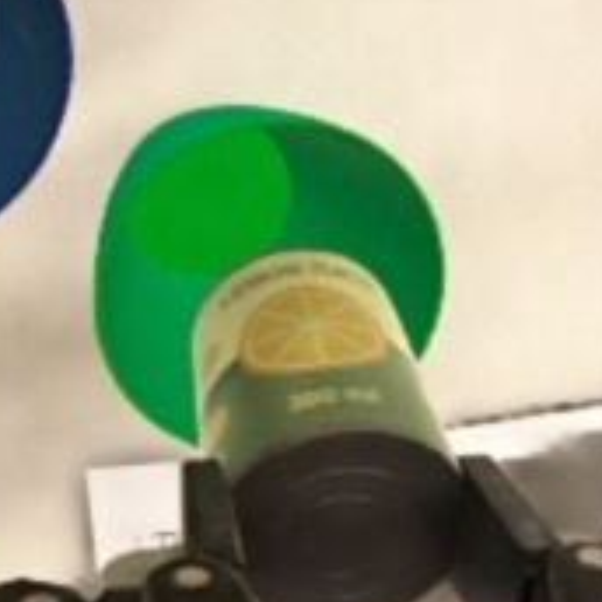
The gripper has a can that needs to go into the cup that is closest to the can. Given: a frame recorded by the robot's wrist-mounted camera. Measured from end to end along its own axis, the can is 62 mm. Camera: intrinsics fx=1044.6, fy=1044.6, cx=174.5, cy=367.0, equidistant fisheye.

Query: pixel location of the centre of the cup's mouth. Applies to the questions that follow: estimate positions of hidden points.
(276, 298)
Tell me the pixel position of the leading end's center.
(294, 336)
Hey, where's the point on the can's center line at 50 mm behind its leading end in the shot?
(331, 491)
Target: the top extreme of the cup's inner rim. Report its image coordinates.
(282, 124)
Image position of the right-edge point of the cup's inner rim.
(440, 289)
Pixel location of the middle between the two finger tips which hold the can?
(332, 506)
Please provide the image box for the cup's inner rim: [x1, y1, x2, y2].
[100, 125, 440, 451]
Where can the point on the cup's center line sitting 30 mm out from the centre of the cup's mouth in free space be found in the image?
(315, 356)
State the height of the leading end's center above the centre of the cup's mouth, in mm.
8.9 mm
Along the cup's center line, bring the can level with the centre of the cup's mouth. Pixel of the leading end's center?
(283, 320)
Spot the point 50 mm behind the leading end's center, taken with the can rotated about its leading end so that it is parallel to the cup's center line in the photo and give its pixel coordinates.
(370, 457)
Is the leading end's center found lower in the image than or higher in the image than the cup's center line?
lower
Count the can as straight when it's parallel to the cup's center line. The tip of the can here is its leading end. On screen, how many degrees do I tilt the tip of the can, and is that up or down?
7°, down
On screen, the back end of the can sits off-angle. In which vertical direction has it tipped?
Down
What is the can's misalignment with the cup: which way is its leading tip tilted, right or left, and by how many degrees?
Right, 7 degrees
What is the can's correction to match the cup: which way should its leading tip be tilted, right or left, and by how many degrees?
Left, 7 degrees
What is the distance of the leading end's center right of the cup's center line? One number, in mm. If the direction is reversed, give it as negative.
1.7
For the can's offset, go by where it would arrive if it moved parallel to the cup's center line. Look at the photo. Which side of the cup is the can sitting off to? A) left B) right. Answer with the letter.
B
